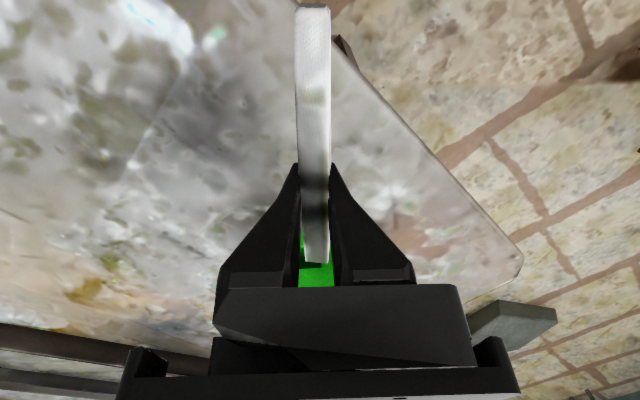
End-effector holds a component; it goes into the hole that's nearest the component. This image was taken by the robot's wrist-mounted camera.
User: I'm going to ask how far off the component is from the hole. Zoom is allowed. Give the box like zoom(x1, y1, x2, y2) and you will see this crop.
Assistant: zoom(260, 200, 360, 300)
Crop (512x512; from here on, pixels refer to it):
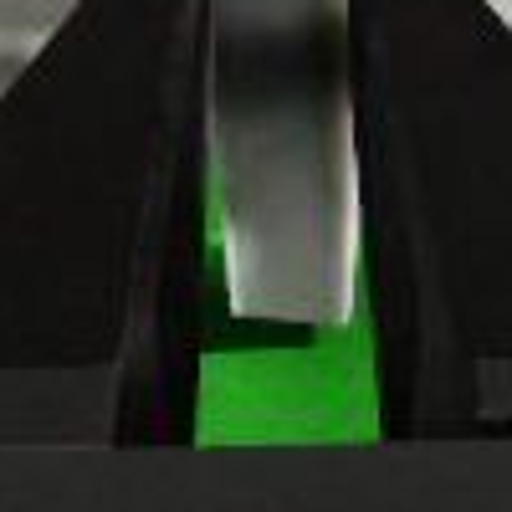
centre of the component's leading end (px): (296, 270)
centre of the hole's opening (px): (252, 289)
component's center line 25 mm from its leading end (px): (293, 164)
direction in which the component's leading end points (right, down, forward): [0.01, 0.62, 0.79]
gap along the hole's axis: 4.7 mm
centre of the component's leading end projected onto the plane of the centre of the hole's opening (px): (296, 288)
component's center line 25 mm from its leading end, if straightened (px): (293, 166)
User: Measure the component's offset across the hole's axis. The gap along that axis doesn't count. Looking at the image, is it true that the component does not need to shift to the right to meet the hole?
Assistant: Yes
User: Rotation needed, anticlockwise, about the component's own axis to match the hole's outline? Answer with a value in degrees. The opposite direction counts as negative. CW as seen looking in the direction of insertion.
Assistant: 9.4
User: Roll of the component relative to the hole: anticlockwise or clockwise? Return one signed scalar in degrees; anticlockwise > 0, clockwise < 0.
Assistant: -9.4
